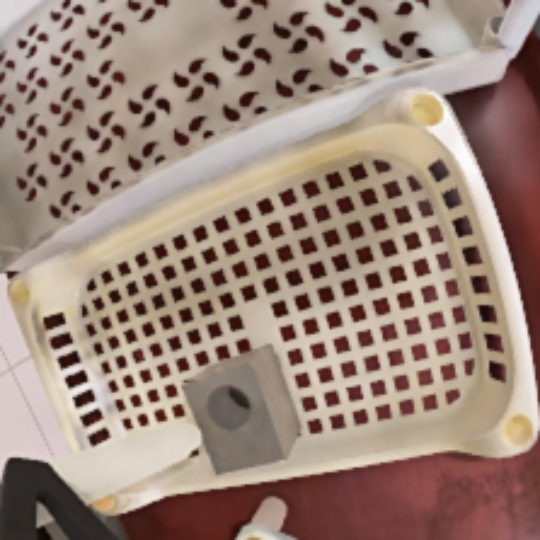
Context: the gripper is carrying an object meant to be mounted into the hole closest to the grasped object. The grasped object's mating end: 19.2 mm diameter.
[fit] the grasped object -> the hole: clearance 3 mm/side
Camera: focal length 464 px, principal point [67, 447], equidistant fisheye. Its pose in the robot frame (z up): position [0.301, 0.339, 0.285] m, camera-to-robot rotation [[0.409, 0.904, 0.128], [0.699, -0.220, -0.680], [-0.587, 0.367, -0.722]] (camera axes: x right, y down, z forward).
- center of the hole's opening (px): [228, 408]
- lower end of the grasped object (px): [189, 436]
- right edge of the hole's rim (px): [250, 413]
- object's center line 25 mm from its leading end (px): [167, 445]
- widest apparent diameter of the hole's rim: 47 px
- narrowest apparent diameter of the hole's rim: 42 px
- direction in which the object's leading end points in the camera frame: [0.64, -0.19, 0.74]
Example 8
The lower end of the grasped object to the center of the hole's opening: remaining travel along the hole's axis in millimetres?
Hard to tell at this size: about 2 to 29 mm. A closer look would help.
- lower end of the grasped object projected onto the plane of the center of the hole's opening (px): [200, 426]
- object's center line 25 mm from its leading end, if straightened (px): [169, 454]
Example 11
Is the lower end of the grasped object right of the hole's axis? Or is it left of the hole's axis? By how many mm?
14.8 mm left
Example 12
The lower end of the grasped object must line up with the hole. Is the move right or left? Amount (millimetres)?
14.8 mm right
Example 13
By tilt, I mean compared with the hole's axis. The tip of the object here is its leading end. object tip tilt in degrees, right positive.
5
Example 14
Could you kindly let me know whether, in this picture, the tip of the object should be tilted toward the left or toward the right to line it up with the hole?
The tip should be tilted toward the left.
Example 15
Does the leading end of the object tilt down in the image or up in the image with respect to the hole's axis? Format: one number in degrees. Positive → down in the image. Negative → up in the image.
10
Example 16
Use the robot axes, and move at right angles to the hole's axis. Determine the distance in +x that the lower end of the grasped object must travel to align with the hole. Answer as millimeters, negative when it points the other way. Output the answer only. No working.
-5.3
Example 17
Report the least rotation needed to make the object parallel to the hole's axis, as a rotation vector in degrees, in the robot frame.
[1, 11, 0]
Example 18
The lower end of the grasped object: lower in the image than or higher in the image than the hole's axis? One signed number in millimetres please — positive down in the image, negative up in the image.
14.8
